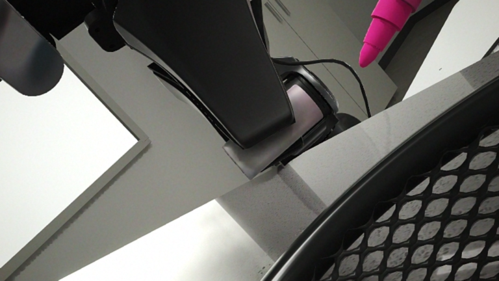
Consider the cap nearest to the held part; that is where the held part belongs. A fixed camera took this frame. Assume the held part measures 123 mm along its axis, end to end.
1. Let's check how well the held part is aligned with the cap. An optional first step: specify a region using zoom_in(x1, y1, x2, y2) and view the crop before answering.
zoom_in(260, 0, 420, 160)
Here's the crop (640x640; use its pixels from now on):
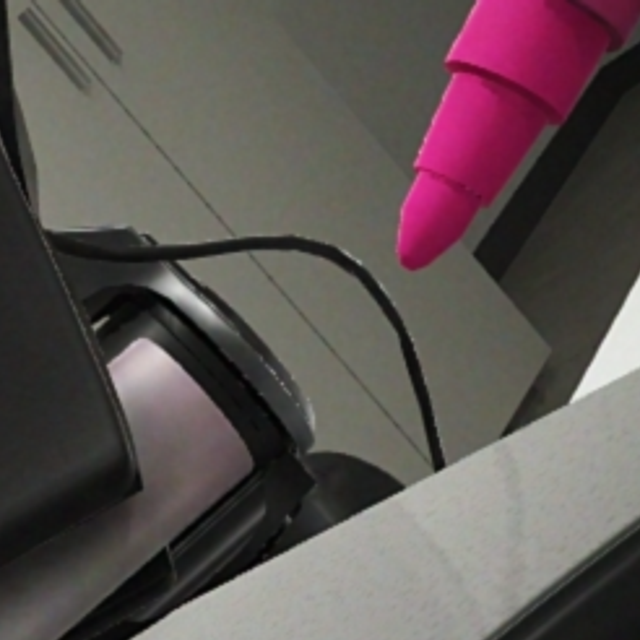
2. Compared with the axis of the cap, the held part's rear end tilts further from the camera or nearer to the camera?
nearer
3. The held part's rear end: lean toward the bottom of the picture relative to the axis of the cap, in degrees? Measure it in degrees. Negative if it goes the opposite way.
-21
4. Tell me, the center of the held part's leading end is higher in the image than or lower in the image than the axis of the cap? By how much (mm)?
lower, 2.9 mm
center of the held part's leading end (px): x=406, y=268
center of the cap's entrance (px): x=194, y=405
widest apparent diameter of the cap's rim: 143 px
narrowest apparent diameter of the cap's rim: 28 px
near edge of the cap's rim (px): x=205, y=395
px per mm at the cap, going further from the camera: 2.2
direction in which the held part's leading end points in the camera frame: [-0.47, 0.88, 0.09]
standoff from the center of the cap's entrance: 22.3 mm
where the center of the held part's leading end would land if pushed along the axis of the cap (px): x=216, y=431
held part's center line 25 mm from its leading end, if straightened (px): x=616, y=88
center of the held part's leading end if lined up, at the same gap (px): x=385, y=242
